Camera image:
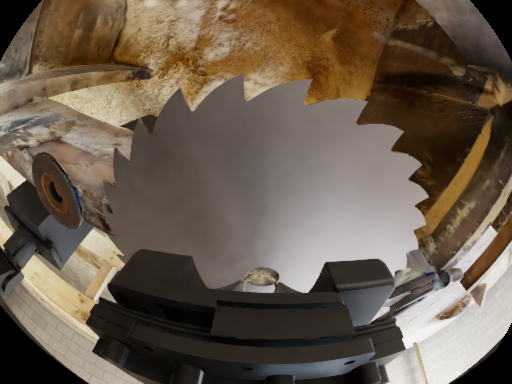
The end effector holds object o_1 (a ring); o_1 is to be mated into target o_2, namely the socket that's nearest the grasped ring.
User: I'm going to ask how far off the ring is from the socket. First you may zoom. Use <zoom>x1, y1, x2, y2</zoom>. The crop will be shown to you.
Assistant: <zoom>210, 230, 310, 330</zoom>
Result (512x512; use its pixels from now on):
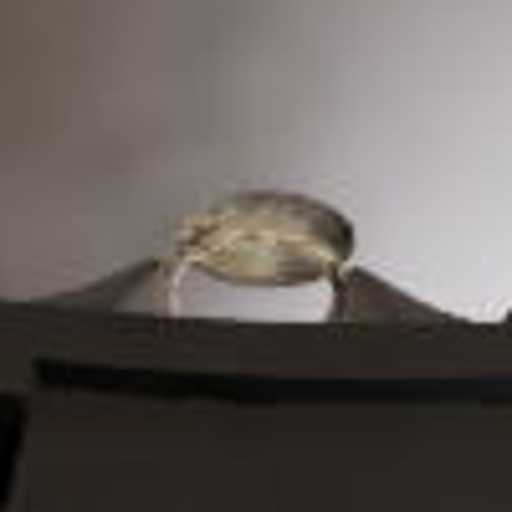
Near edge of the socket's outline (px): (268, 190)
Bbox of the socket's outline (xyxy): [177, 191, 355, 288]
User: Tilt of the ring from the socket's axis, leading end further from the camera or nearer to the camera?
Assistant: Further
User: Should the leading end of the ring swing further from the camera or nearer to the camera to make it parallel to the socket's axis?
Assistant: Nearer
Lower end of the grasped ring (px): (254, 292)
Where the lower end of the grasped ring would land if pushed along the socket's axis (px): (256, 232)
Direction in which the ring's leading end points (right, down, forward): [0.05, -0.20, 0.98]
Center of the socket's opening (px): (266, 243)
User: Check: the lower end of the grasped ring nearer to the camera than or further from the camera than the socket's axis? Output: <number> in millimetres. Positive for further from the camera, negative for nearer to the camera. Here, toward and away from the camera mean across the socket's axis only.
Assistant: -3
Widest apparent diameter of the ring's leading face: 188 px
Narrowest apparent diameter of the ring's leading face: 140 px
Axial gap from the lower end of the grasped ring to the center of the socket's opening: 12 mm
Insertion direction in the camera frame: [0.05, -0.52, 0.85]
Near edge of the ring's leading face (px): (257, 217)
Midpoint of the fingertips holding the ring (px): (250, 284)
